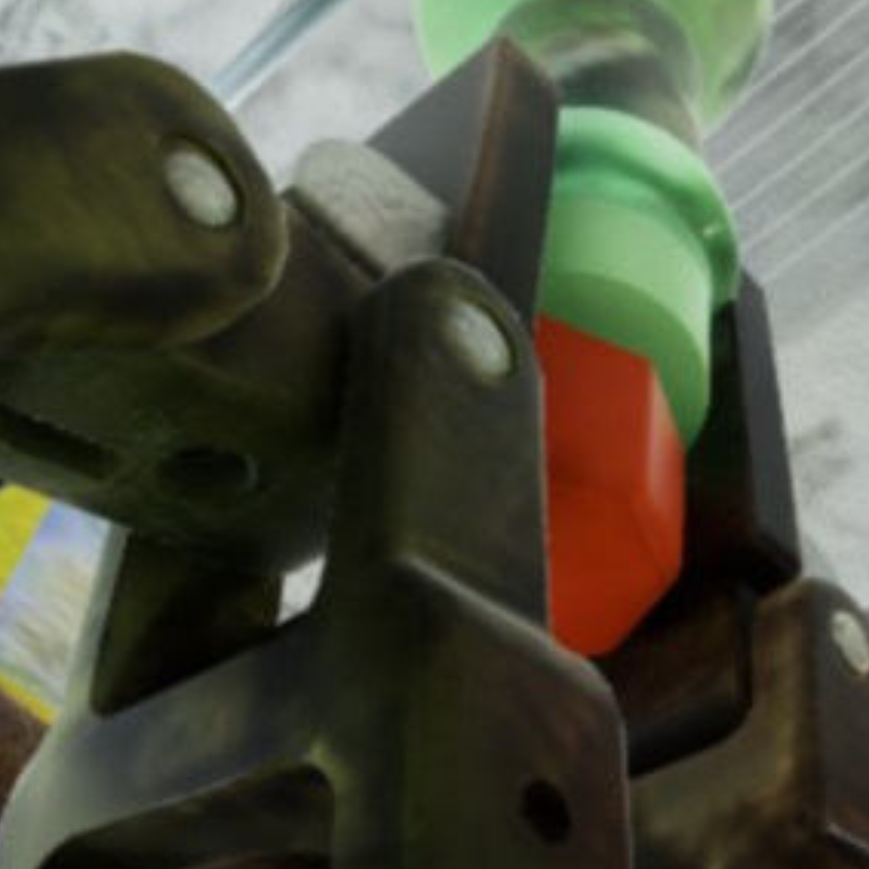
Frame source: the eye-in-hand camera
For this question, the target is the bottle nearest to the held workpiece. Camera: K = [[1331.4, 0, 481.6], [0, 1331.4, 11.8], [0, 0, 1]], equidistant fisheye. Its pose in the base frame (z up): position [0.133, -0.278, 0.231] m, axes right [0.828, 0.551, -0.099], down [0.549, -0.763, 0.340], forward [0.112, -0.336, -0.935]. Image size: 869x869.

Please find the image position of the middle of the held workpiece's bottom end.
(521, 439)
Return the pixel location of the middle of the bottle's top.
(563, 396)
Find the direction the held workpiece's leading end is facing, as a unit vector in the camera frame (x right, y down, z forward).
[0.11, -0.43, 0.89]
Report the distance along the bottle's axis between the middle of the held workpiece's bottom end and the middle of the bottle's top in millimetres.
1.5 mm
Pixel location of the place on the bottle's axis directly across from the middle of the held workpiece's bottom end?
(563, 407)
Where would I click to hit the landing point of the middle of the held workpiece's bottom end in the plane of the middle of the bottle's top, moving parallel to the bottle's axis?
(523, 427)
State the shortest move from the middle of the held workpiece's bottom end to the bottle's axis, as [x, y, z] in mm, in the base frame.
[0.7, 4.3, 0.0]
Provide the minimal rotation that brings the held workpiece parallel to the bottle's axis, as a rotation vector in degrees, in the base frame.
[-5, -3, 0]
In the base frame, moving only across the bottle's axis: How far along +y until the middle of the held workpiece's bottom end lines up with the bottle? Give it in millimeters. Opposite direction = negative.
4.3
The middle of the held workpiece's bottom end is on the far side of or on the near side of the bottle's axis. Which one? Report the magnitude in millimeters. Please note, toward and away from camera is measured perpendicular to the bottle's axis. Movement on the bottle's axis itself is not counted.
Far side, 3.4 mm
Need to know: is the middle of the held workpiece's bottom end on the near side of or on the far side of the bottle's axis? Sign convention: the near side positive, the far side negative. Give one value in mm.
-3.4
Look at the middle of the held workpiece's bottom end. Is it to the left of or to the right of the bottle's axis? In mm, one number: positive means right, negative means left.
-2.8
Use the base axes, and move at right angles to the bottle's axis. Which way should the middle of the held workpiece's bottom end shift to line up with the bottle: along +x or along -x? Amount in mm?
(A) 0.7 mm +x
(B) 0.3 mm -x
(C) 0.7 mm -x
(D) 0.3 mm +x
A
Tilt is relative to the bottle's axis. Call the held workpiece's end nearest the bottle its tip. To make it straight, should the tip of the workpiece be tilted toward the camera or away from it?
The tip should be tilted 6° away from the camera.
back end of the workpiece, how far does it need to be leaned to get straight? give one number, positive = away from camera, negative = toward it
-6°
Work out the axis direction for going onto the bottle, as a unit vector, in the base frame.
[0.00, 0.00, -1.00]
